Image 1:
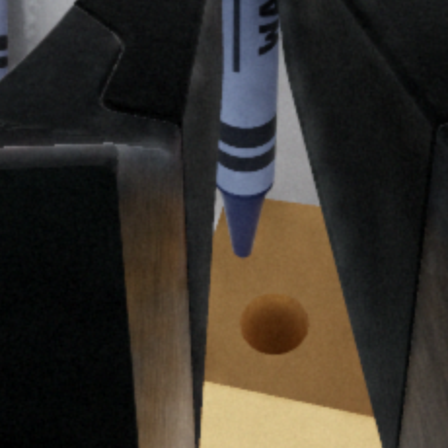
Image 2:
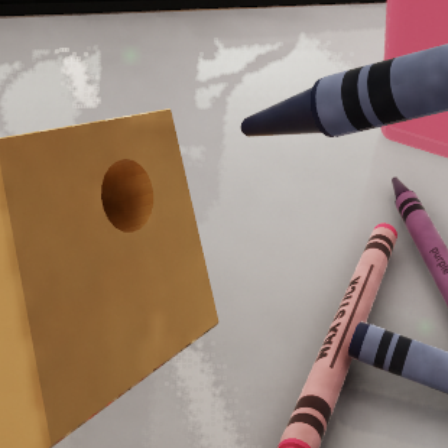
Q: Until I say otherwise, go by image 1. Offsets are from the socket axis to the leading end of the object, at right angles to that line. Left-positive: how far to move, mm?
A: -2.9 mm
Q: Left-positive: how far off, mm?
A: 2.9 mm
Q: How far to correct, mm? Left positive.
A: -2.9 mm
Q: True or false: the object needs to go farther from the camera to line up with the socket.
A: True
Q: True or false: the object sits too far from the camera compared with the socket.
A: False
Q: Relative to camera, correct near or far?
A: Far
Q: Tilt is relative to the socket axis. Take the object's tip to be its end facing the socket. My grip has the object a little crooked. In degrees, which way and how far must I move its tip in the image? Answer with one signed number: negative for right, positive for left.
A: -7°
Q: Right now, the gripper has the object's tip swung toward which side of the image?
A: Left
